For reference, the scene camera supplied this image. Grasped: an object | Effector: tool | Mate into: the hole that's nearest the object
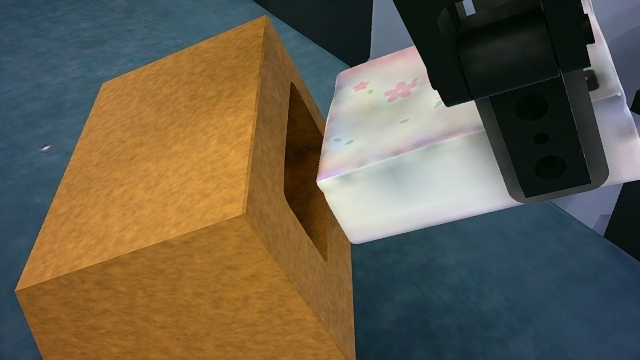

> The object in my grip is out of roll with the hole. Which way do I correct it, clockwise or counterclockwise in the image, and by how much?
Counterclockwise, by 3°.

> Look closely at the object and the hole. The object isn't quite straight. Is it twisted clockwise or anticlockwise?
clockwise

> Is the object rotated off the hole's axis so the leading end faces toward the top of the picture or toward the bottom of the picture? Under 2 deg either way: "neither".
up

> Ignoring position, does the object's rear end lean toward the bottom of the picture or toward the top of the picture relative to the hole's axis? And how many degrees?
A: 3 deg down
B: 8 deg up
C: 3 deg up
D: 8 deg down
A

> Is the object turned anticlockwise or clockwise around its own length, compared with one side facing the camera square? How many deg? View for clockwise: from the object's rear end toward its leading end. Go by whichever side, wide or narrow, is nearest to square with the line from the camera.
anticlockwise, 34 deg

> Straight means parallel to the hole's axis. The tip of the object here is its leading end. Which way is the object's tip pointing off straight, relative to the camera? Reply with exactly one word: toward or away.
away

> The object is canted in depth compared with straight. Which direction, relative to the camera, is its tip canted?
Away from the camera

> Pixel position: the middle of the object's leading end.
(340, 153)

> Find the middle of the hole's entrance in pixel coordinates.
(307, 164)

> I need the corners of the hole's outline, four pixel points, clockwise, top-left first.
(289, 75), (326, 141), (327, 265), (282, 196)

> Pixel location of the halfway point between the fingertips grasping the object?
(543, 106)

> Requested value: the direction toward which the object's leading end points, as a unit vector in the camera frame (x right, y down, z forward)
[-0.89, 0.25, 0.38]

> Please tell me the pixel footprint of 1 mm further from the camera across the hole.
1.0

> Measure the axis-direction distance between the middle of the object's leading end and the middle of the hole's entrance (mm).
10.4 mm

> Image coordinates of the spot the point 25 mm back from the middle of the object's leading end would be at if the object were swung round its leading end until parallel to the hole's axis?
(424, 123)

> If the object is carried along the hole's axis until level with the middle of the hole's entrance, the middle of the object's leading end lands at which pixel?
(307, 164)
